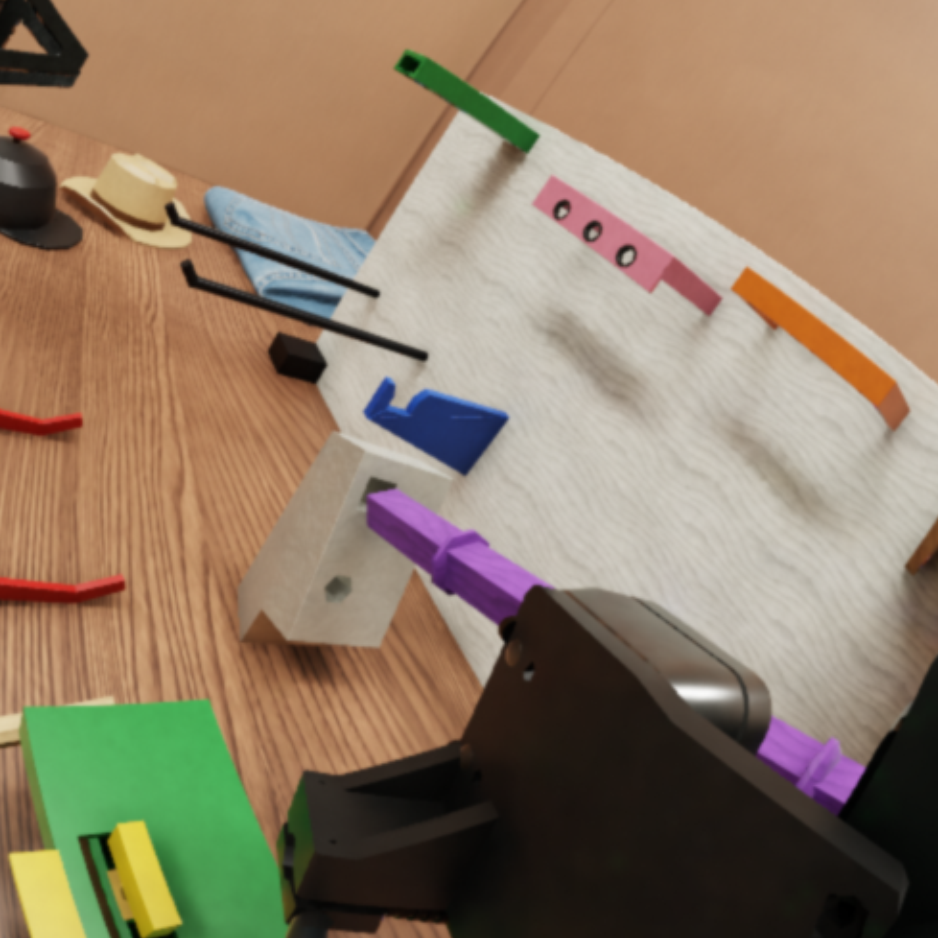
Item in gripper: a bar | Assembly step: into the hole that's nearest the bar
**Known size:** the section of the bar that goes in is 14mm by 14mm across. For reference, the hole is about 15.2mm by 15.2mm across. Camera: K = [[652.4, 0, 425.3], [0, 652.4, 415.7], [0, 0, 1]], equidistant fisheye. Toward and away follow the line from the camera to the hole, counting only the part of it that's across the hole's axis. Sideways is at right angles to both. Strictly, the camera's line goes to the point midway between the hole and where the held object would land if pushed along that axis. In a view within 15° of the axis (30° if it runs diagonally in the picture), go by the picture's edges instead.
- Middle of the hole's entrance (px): [377, 496]
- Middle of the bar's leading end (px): [381, 507]
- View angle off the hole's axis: 40 degrees
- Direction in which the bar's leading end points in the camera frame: [-0.55, -0.24, 0.80]
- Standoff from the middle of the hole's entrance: 9 mm
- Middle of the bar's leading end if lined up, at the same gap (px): [388, 504]
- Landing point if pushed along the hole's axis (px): [370, 499]
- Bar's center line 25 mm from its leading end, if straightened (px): [417, 531]

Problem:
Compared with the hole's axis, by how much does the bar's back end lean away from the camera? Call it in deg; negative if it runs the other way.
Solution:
-4

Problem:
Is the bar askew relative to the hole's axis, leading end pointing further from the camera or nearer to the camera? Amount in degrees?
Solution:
4 degrees further

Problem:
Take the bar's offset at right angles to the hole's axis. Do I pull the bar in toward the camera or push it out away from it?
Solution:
Push it out away from the camera, 2 mm.

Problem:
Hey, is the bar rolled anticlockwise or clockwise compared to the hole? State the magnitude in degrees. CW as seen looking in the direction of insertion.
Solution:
26 degrees anticlockwise

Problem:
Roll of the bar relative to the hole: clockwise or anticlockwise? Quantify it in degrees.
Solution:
26 degrees anticlockwise
